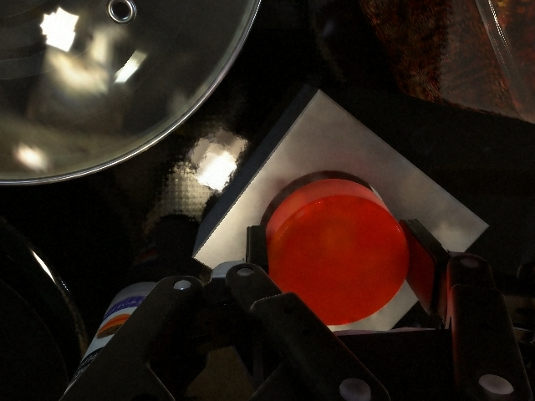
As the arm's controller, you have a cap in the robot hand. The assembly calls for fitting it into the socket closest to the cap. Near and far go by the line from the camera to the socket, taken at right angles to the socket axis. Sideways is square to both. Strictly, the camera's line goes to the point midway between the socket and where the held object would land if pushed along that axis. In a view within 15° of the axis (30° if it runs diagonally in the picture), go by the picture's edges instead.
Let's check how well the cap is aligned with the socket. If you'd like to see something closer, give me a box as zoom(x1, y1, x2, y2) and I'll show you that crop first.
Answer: zoom(200, 100, 460, 360)
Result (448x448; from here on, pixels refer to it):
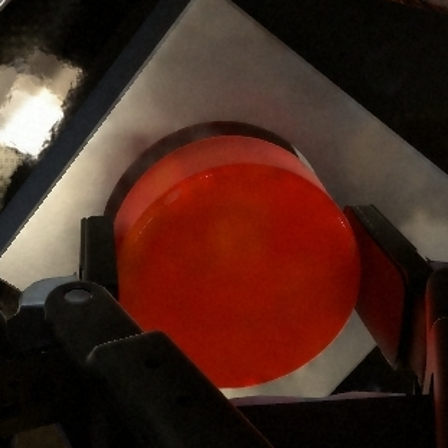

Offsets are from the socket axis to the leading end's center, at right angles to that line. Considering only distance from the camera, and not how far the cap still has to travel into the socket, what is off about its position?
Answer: It is too far from the camera

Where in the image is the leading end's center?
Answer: (221, 243)

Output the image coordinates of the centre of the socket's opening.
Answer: (213, 231)

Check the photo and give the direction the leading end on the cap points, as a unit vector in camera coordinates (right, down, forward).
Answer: [-0.03, -0.32, 0.95]

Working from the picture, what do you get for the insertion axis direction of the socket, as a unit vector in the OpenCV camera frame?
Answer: [-0.06, -0.32, 0.95]

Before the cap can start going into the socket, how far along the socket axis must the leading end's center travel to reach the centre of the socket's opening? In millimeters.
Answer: 1.8 mm

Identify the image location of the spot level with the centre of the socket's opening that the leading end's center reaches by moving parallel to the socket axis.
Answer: (219, 240)
